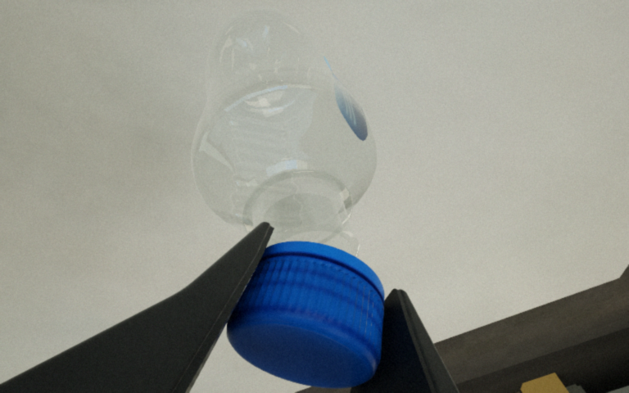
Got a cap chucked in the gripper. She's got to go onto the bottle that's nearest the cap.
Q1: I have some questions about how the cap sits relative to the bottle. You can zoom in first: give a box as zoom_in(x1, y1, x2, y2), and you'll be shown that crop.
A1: zoom_in(190, 173, 410, 393)
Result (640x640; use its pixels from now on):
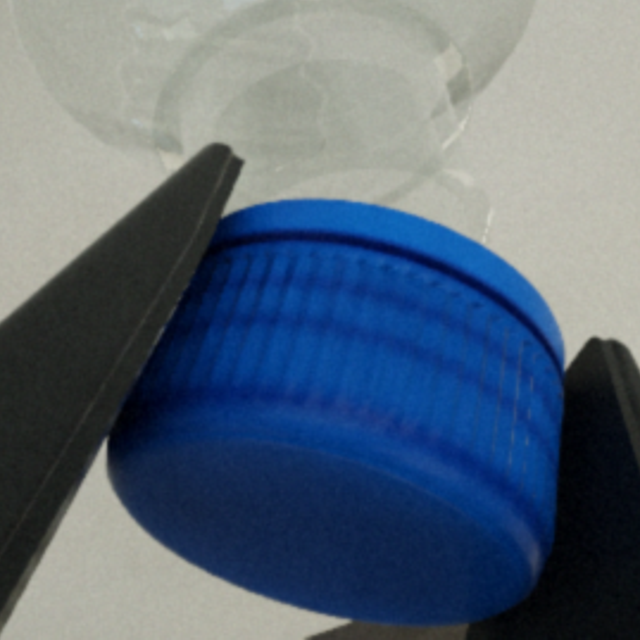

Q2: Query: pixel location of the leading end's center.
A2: (363, 329)

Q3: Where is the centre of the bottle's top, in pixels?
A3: (347, 255)

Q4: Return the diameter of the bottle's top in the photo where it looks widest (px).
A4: 303

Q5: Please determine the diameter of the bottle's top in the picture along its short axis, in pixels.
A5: 177

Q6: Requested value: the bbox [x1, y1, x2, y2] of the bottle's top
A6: [192, 150, 491, 339]

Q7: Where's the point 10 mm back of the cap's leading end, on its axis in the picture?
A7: (335, 447)

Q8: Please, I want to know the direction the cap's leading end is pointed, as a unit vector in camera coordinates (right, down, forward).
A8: [0.21, -0.64, 0.74]

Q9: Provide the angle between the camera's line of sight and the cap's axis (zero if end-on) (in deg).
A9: 58

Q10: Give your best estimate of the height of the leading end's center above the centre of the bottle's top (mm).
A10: 8

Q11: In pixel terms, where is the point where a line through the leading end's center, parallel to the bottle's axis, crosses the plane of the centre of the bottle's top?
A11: (346, 253)

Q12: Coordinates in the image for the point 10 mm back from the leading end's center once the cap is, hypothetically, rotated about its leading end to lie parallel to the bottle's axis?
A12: (390, 449)

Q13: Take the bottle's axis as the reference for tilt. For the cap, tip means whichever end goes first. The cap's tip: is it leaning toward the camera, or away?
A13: away

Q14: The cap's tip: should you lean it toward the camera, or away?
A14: toward
